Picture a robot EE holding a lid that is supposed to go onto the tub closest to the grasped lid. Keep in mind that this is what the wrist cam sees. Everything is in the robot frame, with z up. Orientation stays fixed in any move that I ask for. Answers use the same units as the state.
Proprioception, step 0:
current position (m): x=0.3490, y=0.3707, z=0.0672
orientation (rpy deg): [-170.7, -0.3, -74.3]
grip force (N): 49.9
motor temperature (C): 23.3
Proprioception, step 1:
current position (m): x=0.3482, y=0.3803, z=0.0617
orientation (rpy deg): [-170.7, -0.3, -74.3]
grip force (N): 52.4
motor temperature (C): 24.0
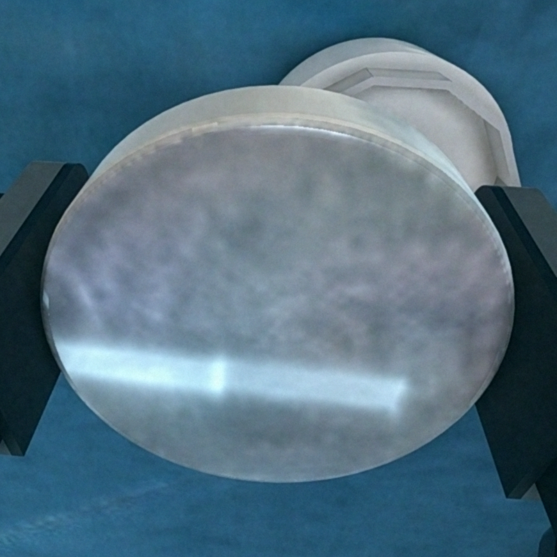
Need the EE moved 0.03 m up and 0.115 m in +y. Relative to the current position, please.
x=0.0000, y=0.1150, z=0.0300

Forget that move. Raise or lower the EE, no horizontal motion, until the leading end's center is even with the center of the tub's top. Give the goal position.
x=0.3482, y=0.3803, z=0.0272

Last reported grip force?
52.4 N
